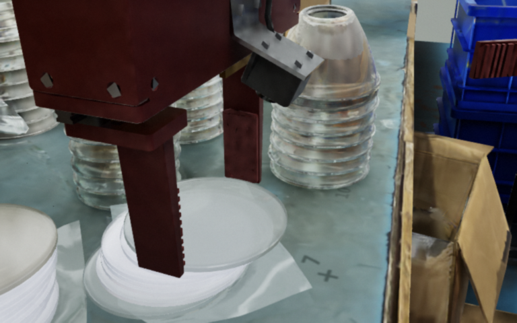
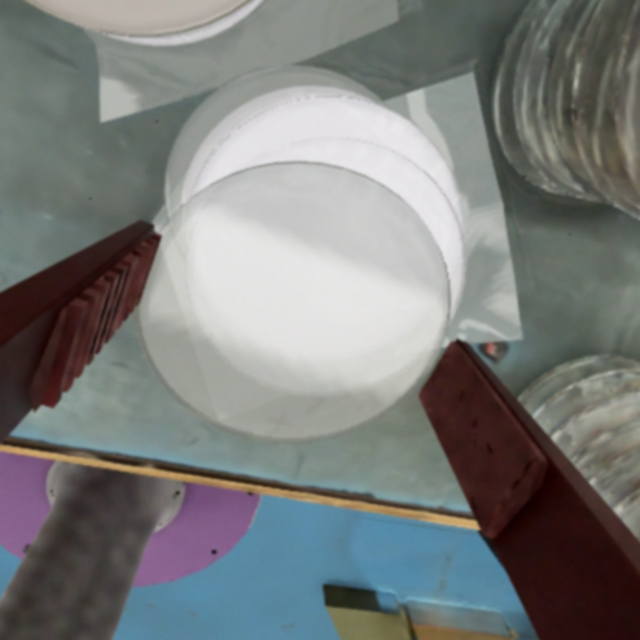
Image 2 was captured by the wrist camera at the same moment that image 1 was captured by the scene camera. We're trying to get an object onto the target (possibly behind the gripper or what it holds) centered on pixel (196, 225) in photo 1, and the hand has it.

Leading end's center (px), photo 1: [206, 220]
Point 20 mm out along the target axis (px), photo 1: [194, 194]
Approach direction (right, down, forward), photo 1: [0.01, 0.90, 0.44]
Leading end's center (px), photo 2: [296, 315]
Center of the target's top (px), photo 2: [329, 280]
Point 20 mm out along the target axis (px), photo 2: [337, 310]
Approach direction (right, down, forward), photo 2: [-0.07, -0.30, 0.95]
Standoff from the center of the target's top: 9.9 mm
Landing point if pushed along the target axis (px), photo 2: [295, 300]
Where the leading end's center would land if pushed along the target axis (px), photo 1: [207, 235]
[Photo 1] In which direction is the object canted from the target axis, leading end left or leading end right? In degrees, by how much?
0 degrees
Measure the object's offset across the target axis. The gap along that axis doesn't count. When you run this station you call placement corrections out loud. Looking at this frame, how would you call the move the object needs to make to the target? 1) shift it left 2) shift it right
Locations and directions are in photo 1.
1
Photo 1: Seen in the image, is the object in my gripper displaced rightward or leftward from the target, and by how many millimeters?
Rightward, 5.2 mm
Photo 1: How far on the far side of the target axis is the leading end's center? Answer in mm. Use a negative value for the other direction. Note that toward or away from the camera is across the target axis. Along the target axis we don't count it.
-10.9
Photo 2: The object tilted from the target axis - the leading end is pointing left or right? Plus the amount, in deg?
Right, 1 degree
